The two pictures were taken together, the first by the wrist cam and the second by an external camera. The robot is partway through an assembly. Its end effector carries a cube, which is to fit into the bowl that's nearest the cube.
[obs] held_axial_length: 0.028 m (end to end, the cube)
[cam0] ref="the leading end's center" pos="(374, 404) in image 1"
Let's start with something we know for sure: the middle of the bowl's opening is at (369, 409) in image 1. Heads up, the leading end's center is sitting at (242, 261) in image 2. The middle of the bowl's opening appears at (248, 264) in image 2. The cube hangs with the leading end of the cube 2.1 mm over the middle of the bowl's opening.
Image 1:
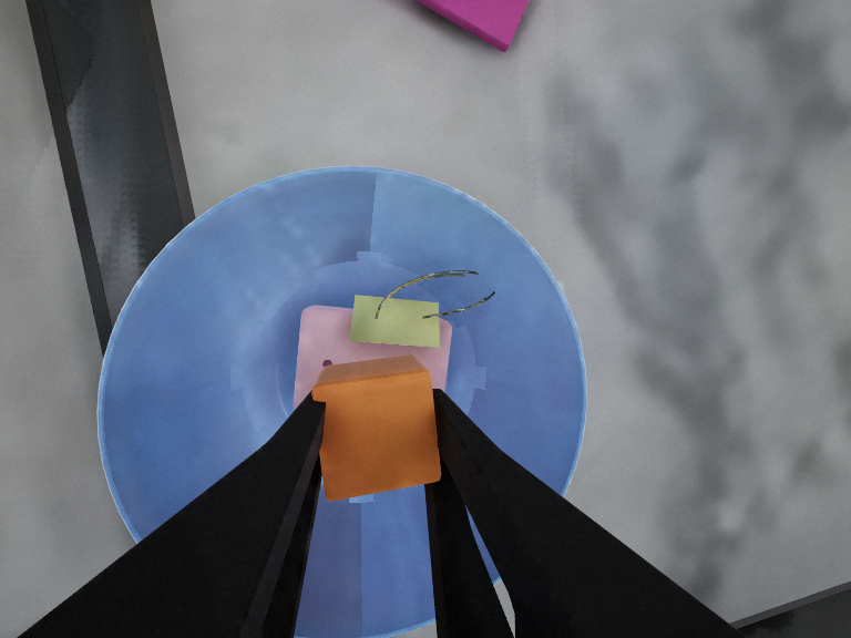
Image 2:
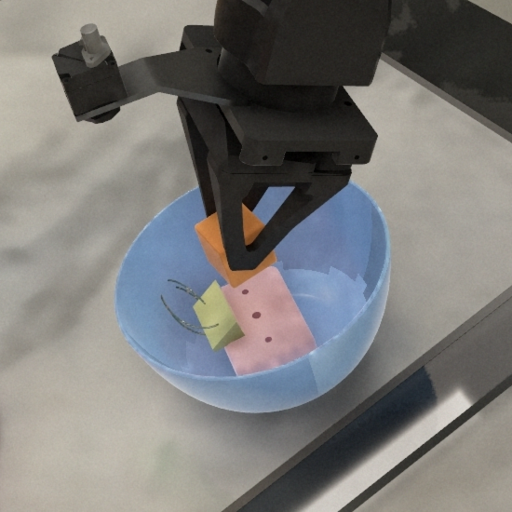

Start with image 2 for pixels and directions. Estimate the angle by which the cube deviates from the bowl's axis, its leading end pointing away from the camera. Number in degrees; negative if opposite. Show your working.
If it were straight, the cube would be seen about 46° from end-on
It's seen about 45° from end-on
Its tail end leans 46 - 45 = 1° nearer to the camera, so its leading end points further from the camera
So: 1

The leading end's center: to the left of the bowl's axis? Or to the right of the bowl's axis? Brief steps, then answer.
Leading end at (242, 261), bowl at (248, 264)
Gap along the axis ≈ 2.1 mm
Pushed straight in, it lands at (244, 264)
Its miss has a component of 4.4 px to the left
Scale that way ≈ 1.93 px/mm
Offset = 4.4 / 1.93 = 2.3 mm
So: Left
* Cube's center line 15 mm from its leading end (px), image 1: (376, 419)
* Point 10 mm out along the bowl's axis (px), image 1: (370, 418)
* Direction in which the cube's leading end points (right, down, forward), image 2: [0.25, 0.67, 0.69]
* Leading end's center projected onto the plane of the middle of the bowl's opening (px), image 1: (374, 402)

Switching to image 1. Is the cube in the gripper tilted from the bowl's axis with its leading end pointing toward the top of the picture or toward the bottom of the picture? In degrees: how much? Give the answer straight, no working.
1° up

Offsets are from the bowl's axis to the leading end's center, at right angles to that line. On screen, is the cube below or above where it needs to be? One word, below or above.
above
